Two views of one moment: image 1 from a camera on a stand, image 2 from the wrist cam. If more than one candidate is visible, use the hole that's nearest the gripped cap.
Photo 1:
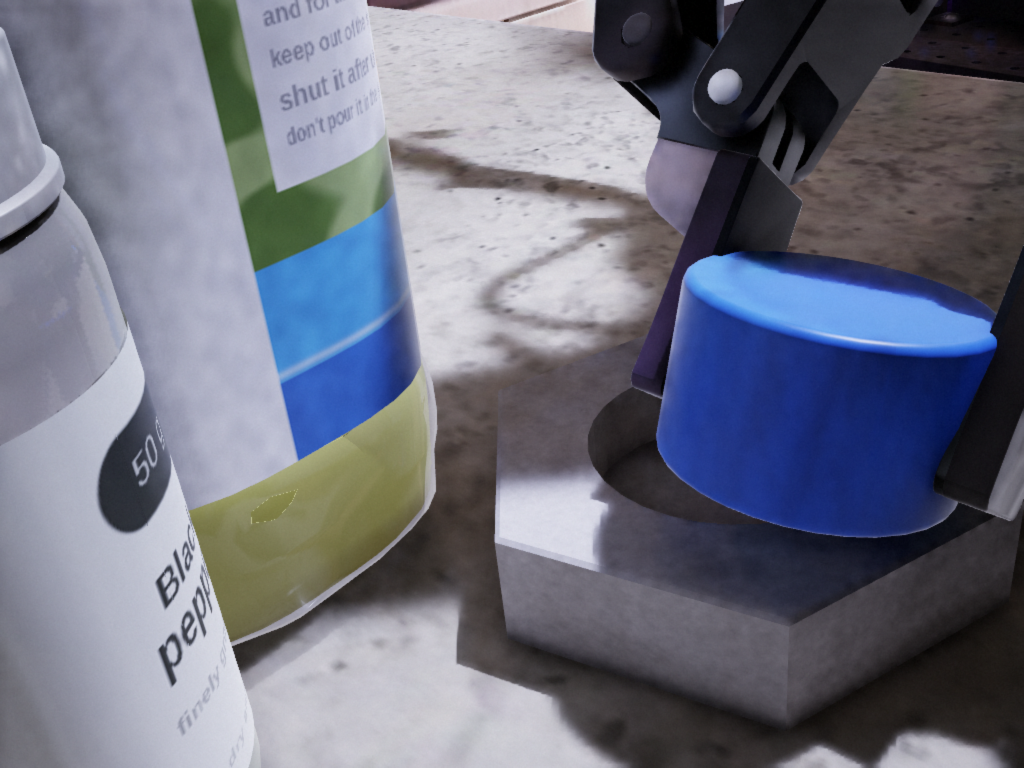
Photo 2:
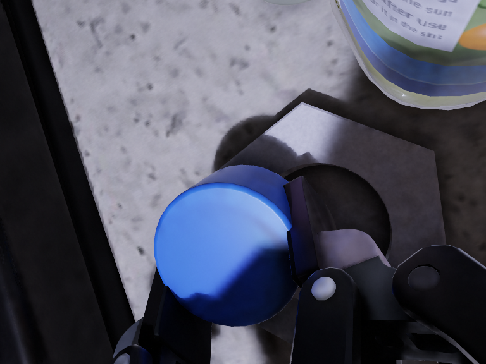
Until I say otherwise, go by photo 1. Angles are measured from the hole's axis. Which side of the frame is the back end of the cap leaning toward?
Right
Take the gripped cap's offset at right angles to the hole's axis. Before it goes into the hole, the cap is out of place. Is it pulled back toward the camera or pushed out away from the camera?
Pulled back
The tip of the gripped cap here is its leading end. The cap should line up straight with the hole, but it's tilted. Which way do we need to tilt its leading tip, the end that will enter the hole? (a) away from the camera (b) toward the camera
a
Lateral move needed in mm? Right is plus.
-10.6 mm
